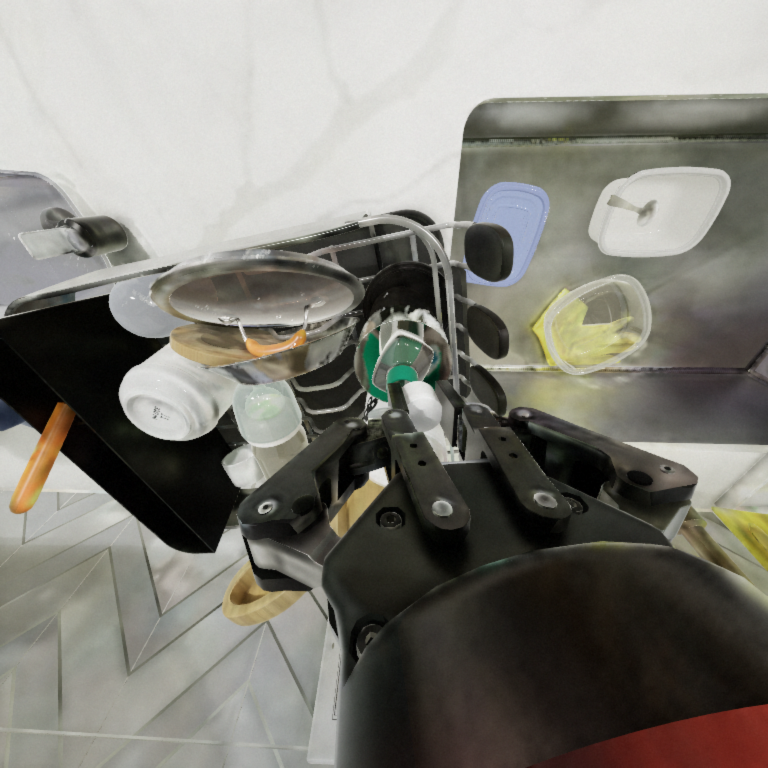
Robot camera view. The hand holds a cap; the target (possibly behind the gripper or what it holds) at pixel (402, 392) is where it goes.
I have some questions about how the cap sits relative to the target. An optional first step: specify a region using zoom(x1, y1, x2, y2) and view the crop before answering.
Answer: zoom(350, 350, 450, 450)
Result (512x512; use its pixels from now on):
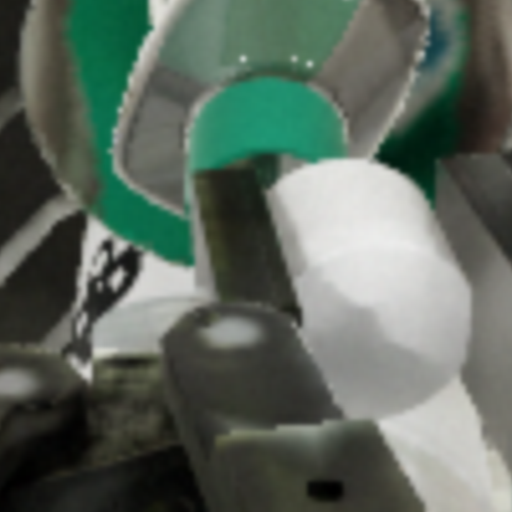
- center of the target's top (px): [269, 218]
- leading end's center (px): [336, 248]
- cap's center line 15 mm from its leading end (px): [364, 320]
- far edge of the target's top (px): [273, 285]
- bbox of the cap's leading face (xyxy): [235, 158, 436, 332]
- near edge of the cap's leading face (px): [331, 159]
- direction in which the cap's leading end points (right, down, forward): [-0.10, -0.47, 0.88]
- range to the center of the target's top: 18.0 cm
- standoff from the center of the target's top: 0.7 cm
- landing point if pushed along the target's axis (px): [333, 215]
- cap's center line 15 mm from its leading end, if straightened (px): [343, 333]
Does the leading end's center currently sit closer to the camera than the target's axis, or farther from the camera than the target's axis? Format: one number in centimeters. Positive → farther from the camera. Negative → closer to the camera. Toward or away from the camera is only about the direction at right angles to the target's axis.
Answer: 0.0
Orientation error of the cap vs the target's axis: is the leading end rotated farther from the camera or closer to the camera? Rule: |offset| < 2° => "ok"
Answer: farther
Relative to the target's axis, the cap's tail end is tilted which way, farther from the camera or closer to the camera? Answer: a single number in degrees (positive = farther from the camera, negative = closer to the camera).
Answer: -5
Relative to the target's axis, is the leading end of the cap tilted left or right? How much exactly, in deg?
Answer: left, 9°
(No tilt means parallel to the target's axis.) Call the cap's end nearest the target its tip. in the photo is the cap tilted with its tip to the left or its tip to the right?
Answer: left
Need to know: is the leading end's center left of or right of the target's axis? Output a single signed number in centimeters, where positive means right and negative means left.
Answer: +0.8
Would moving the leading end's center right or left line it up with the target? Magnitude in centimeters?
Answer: left, 0.8 cm
